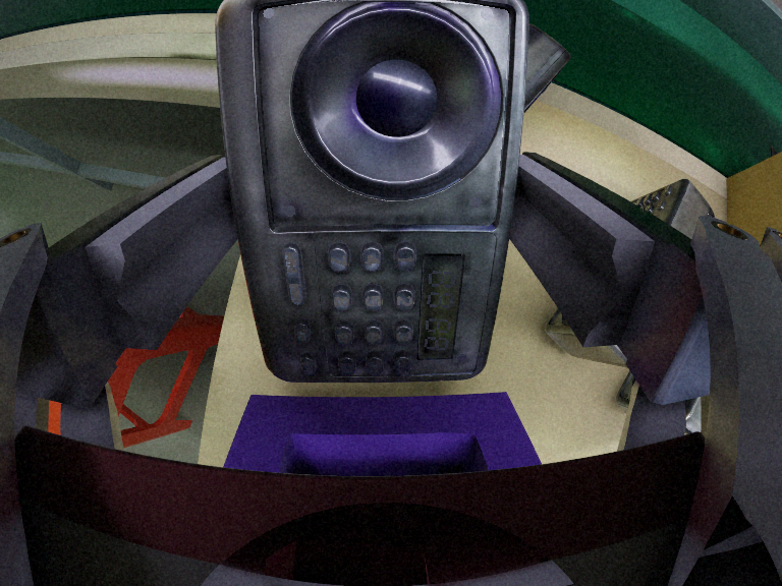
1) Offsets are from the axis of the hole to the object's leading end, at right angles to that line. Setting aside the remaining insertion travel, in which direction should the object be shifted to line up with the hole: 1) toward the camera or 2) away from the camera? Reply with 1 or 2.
1

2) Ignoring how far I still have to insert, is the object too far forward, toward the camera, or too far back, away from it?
It's too far back.

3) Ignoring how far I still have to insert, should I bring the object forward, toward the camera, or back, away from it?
I should bring it forward.

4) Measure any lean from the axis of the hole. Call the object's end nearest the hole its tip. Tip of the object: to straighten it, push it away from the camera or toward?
Toward

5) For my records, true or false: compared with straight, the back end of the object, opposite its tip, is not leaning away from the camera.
True

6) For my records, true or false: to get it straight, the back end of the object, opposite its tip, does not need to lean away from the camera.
False

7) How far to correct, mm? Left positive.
-3 mm

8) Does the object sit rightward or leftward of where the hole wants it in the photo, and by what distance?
Leftward, 3 mm
